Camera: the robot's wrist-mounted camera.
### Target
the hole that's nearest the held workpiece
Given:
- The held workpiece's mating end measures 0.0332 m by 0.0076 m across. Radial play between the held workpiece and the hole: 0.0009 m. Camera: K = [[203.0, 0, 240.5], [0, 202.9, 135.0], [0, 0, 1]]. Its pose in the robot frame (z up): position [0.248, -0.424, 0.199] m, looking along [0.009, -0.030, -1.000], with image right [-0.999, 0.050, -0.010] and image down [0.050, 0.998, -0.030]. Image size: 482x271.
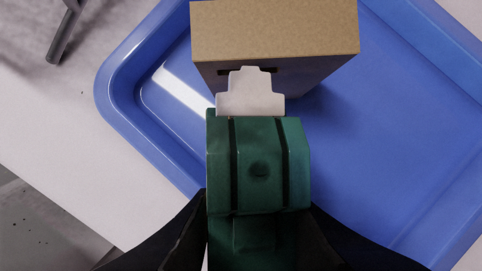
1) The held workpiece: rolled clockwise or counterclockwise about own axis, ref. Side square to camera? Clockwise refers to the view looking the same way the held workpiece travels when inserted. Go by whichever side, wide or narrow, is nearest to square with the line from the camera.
clockwise

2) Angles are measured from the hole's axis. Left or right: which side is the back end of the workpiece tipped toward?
Left

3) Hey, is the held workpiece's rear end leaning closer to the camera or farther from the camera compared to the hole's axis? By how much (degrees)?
closer, 1°

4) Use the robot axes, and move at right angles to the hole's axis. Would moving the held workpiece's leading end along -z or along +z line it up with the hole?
-z

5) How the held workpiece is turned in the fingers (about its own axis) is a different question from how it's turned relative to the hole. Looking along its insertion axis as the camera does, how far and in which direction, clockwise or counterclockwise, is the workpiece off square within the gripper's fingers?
It's 8° clockwise off square in the fingers.

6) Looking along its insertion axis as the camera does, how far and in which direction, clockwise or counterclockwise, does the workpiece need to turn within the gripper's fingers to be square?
It needs to turn 8° counterclockwise in the fingers.

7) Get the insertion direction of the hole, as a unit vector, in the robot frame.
[0.00, -1.00, 0.00]

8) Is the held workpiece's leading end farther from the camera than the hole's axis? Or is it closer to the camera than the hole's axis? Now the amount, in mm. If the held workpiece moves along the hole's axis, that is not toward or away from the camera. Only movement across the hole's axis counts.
closer, 14.2 mm

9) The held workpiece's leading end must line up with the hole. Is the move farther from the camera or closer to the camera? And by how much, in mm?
farther, 14.2 mm

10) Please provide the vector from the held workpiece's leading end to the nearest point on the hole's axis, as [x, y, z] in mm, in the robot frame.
[0.0, 0.0, -14.2]

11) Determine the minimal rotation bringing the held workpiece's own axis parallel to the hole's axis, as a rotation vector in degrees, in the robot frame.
[-1, 0, 2]

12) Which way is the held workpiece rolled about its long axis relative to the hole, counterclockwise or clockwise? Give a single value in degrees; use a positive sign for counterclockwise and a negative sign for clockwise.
-8

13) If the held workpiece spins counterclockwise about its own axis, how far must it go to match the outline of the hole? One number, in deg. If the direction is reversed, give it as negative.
8

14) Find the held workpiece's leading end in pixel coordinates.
(249, 68)

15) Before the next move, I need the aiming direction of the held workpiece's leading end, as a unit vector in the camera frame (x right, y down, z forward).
[-0.02, -1.00, 0.04]

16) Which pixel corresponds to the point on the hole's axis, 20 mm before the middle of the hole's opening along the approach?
(249, 106)

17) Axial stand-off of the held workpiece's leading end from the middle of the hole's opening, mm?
3.4 mm

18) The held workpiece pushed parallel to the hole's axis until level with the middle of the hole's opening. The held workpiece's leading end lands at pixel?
(248, 61)

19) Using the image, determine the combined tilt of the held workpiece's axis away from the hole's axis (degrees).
2°
